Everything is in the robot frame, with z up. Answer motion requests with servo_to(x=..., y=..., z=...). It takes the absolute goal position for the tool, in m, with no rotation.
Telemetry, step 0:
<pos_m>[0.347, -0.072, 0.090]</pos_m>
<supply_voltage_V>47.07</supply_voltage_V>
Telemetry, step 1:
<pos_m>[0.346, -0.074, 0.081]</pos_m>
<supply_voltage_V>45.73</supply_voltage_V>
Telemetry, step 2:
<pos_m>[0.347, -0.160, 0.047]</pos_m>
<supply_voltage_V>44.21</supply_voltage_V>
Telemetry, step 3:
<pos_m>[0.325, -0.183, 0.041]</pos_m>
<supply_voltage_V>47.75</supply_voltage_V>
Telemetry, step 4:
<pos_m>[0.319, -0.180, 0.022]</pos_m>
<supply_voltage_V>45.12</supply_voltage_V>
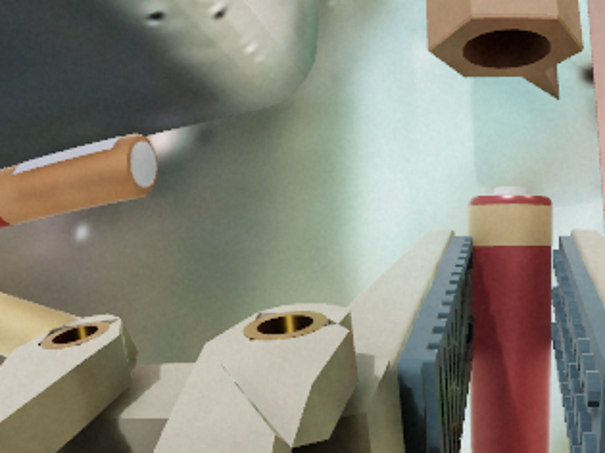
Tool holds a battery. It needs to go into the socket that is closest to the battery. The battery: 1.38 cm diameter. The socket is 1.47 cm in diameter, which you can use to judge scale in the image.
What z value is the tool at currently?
0.022 m
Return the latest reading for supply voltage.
45.12 V
